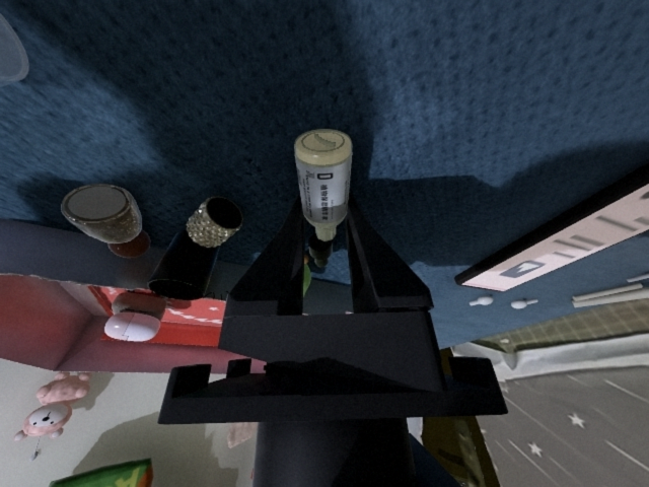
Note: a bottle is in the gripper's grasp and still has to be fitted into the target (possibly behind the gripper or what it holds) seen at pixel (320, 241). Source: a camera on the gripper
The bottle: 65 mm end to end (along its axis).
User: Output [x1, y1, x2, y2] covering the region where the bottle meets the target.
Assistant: [270, 160, 380, 270]
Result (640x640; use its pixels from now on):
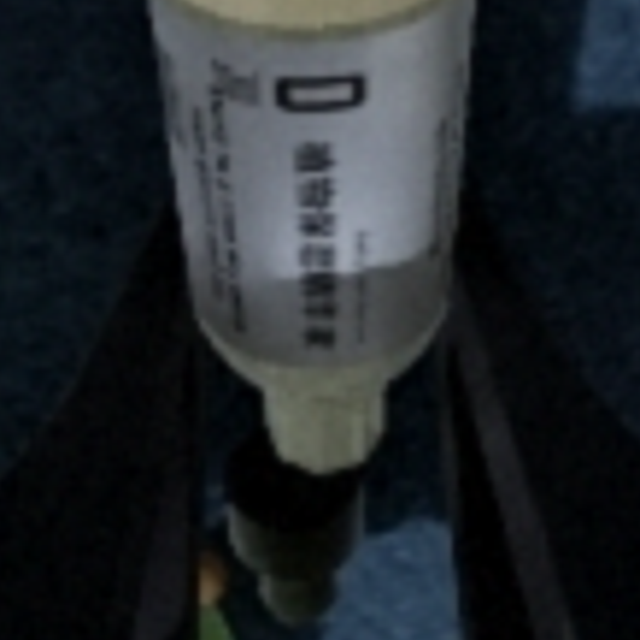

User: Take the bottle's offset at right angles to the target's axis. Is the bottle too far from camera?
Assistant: No

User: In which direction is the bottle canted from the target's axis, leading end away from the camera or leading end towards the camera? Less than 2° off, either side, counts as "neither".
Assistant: neither
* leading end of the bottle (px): (324, 428)
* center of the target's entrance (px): (292, 474)
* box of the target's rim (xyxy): [234, 430, 352, 522]
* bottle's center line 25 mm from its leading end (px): (320, 270)
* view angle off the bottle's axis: 41°
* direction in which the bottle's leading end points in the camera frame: [0.03, 0.63, 0.78]
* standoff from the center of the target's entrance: 11.5 mm
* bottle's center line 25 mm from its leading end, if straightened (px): (319, 271)
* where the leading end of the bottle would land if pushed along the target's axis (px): (327, 487)
